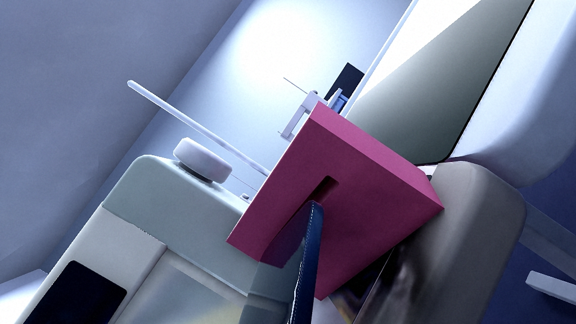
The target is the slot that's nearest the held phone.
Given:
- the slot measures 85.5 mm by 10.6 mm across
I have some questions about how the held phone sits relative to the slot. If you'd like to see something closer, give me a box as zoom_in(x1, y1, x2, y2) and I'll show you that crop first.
zoom_in(230, 114, 440, 324)
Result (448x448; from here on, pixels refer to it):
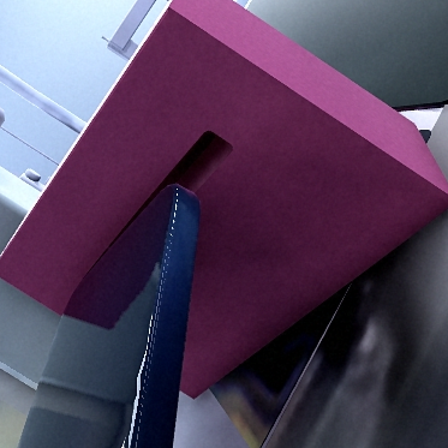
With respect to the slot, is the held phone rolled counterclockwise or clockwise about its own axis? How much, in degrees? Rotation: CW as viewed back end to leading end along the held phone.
counterclockwise, 1°
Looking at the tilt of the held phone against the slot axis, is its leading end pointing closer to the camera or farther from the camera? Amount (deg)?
closer, 9°
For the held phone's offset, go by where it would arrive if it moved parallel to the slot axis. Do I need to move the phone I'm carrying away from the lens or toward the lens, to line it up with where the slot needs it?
I need to move it toward the lens.
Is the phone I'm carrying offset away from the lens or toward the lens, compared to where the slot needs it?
It's offset away from the lens.
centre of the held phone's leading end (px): (126, 244)
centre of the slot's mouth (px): (147, 223)
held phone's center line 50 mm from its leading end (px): (87, 403)
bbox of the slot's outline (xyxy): [77, 128, 236, 296]
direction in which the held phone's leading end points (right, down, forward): [0.20, -0.58, 0.79]
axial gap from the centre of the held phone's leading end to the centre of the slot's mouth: 9.4 mm
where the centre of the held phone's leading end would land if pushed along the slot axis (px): (132, 225)
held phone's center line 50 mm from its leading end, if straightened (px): (79, 383)
